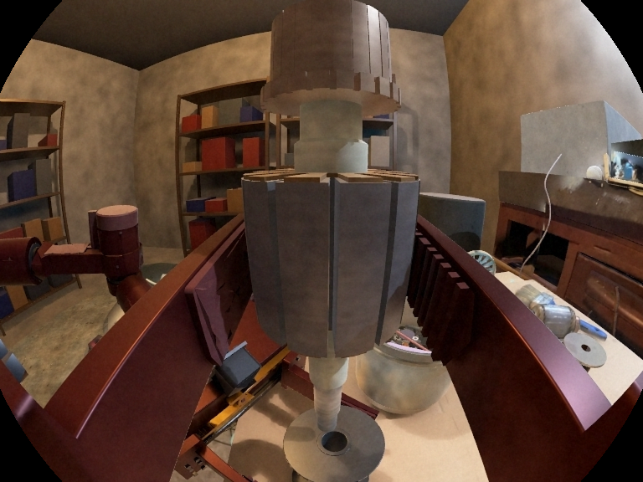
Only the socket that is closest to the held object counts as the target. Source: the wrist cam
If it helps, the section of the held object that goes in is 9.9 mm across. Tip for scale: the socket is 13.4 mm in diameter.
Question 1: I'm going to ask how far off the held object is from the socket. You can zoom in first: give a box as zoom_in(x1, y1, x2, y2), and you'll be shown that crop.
zoom_in(270, 370, 370, 470)
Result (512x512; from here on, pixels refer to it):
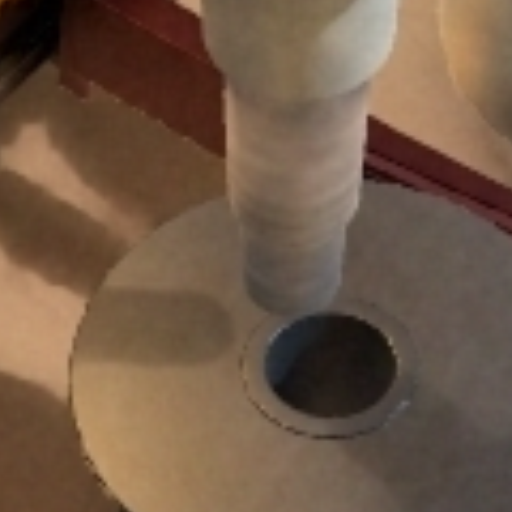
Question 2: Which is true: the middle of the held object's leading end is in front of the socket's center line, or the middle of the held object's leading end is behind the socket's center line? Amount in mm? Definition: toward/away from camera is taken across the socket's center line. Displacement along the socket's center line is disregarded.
behind, 4.7 mm
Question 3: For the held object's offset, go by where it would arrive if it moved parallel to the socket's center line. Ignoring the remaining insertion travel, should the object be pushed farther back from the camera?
No.
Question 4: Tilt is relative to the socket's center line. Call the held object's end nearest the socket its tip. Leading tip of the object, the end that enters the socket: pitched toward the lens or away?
Away
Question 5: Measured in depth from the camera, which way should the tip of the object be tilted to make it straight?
Toward the camera
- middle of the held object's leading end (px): (291,281)
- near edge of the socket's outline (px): (327,417)
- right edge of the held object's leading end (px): (340,283)
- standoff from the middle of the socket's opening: 10.8 mm
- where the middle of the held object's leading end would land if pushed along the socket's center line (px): (289,327)
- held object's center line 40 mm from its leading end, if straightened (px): (300,39)
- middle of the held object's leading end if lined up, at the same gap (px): (335,319)
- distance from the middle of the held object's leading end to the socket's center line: 6.6 mm
